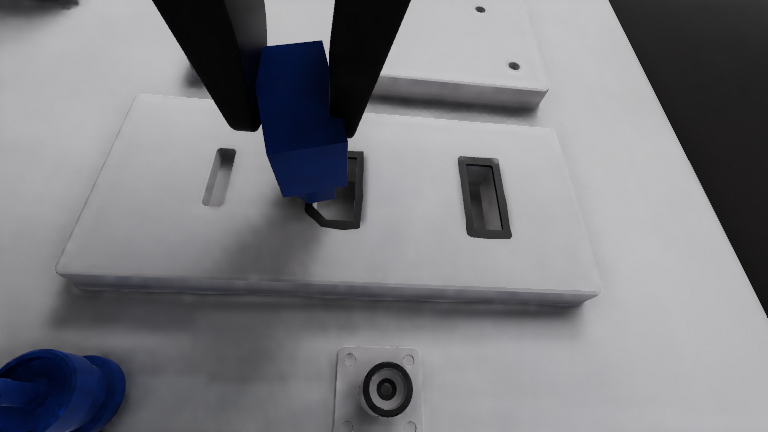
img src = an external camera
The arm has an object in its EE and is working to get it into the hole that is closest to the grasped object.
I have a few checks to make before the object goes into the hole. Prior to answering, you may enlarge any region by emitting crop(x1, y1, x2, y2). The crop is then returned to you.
crop(220, 40, 450, 270)
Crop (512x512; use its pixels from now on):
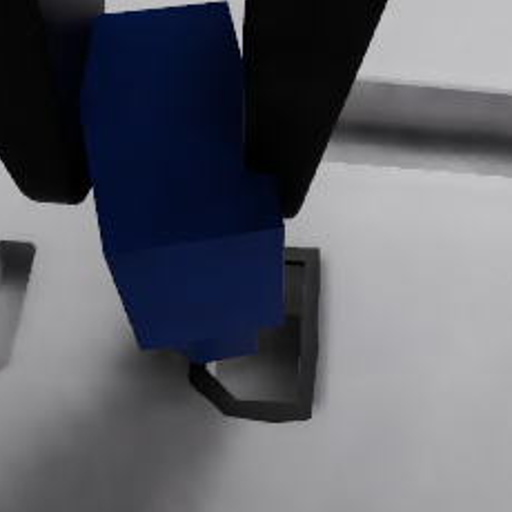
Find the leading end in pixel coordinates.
(201, 288)
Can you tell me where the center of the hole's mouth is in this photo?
(256, 326)
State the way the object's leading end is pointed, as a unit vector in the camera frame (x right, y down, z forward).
[-0.10, 0.36, 0.93]
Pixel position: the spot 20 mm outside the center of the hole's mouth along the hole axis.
(254, 200)
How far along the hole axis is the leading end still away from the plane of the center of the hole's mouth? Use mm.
5.9 mm
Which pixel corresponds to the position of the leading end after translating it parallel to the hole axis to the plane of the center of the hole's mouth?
(205, 320)
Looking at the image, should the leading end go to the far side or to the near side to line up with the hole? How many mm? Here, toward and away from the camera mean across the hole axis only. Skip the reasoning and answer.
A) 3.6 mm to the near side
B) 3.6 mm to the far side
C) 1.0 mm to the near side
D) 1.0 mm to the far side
C
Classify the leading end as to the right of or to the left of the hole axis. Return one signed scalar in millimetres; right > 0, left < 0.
-5.4
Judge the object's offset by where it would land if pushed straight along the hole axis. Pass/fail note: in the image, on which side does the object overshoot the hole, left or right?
Left
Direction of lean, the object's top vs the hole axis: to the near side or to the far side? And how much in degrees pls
7 deg to the near side
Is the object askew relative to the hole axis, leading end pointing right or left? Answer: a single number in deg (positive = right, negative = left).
1
